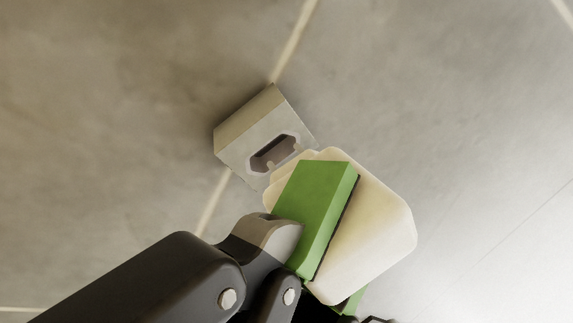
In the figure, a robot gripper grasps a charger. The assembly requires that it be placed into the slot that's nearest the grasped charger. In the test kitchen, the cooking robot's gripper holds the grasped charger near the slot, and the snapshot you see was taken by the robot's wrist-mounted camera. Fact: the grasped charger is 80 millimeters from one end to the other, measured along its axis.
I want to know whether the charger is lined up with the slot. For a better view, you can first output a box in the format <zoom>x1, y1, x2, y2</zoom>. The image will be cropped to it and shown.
<zoom>160, 63, 420, 323</zoom>
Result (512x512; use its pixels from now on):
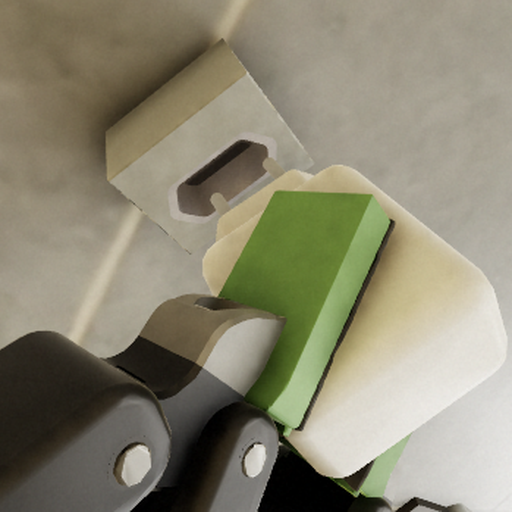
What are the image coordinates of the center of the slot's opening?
(222, 179)
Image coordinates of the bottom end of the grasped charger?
(242, 180)
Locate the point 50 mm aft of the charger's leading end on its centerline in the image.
(323, 284)
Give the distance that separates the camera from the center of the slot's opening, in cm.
16.0 cm
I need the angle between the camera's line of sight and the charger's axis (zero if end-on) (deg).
33.5°
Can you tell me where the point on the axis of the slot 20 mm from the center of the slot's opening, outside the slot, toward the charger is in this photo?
(237, 215)
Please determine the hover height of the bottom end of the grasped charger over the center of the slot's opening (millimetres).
11 mm
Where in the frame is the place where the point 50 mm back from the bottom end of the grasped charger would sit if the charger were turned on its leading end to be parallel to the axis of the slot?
(297, 300)
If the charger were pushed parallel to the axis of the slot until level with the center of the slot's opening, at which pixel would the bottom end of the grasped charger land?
(234, 163)
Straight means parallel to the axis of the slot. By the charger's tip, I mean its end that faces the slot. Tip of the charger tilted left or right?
Left
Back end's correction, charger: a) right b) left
b
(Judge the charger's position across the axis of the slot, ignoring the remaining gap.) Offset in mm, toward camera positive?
4 mm
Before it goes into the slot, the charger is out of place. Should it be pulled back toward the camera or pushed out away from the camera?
Pushed out
